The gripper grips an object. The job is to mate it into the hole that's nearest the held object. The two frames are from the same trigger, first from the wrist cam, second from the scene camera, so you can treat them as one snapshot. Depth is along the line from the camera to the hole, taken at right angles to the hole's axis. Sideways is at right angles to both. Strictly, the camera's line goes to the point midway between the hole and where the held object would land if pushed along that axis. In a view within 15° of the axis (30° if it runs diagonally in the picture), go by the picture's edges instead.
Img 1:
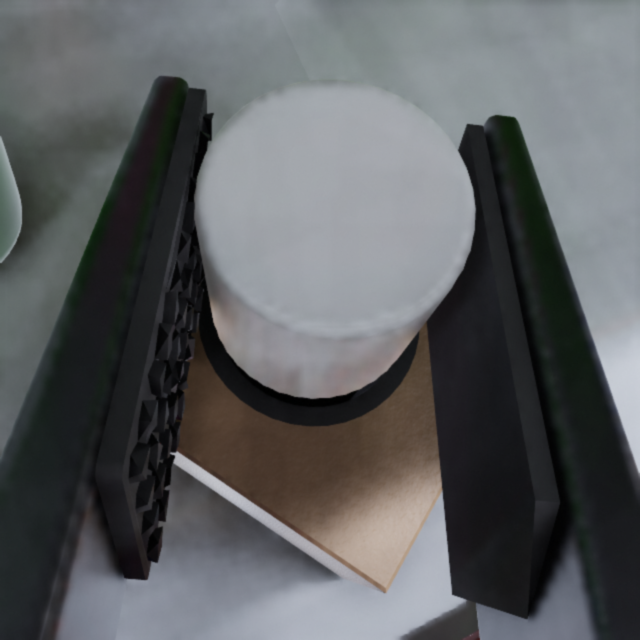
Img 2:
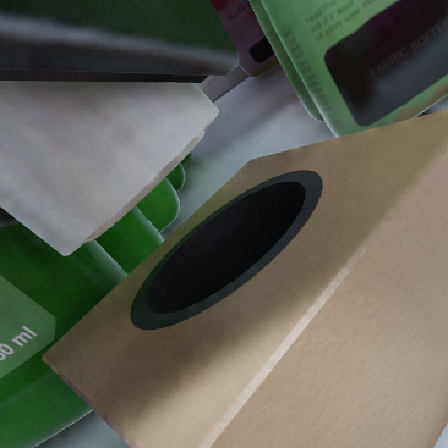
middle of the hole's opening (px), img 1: (312, 312)
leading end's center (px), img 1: (313, 299)
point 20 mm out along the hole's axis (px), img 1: (338, 273)
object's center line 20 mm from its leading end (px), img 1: (326, 248)
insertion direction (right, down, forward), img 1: [-0.20, 0.27, 0.94]
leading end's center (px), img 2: (148, 185)
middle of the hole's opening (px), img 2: (224, 242)
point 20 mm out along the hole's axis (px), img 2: (132, 136)
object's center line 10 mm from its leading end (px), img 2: (89, 130)
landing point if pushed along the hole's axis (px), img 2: (209, 253)
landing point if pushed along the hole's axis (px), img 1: (298, 323)
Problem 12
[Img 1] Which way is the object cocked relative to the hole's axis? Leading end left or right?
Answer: right
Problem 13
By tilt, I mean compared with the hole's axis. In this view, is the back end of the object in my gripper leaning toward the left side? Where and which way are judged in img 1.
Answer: Yes
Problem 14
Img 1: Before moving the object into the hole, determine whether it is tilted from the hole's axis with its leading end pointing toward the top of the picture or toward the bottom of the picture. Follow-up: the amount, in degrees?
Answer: 0°
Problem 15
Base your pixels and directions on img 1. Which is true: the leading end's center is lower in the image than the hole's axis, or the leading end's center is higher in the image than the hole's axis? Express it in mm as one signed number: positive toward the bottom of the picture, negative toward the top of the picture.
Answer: +2.0
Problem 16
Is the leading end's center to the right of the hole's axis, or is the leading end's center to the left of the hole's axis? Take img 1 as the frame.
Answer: left
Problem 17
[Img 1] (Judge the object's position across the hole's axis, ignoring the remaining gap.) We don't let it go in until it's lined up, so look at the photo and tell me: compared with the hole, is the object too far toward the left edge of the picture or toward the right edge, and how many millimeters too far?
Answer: Toward the left edge, 2.4 mm
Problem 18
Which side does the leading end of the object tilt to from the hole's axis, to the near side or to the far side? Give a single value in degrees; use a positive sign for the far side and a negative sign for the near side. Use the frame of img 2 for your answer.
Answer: -5
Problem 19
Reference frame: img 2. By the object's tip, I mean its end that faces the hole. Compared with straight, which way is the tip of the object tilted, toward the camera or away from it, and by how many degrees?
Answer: Toward the camera, 5°
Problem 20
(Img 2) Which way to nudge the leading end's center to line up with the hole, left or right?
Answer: right
